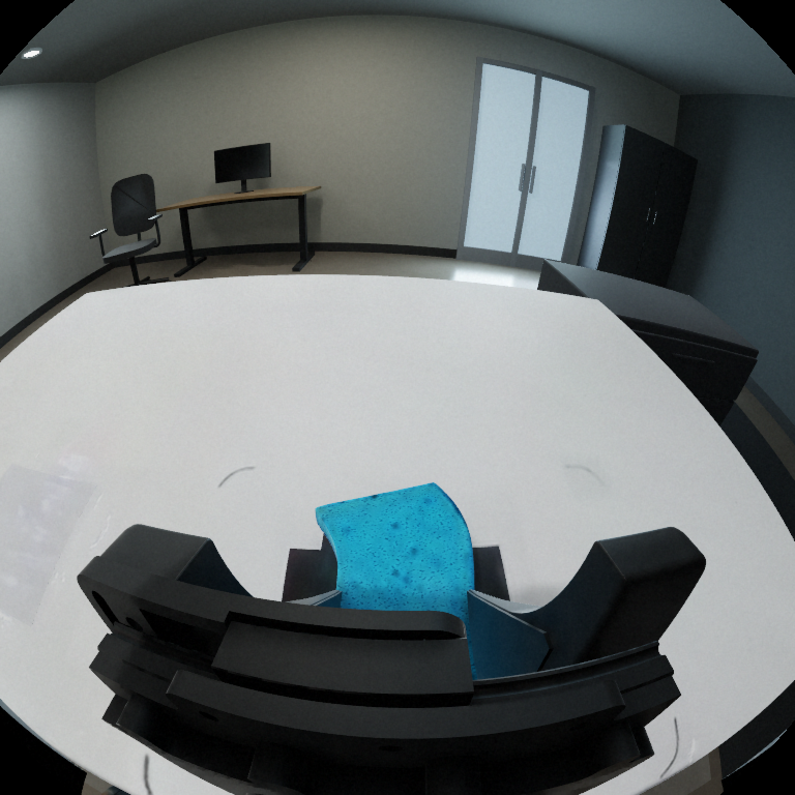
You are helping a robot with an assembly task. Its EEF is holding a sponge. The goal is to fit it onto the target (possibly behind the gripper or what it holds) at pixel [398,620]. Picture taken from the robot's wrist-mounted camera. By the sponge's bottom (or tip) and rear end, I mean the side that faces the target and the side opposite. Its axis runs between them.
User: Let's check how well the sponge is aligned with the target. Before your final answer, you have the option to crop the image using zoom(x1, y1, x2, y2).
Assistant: zoom(190, 345, 640, 795)
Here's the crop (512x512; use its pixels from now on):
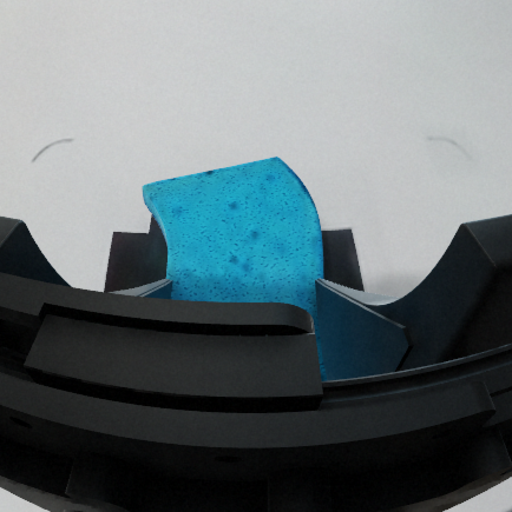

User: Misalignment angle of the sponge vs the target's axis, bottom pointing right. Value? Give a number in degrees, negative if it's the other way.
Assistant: 0

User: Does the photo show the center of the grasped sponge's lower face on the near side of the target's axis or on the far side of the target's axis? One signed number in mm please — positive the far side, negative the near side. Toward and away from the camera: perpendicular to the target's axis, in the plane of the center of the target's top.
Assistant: -9
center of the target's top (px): (237, 313)
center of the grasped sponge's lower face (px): (241, 293)
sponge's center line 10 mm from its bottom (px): (243, 286)
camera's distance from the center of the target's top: 23.6 cm
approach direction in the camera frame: [-0.06, 0.79, 0.61]
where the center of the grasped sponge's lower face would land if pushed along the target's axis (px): (233, 327)
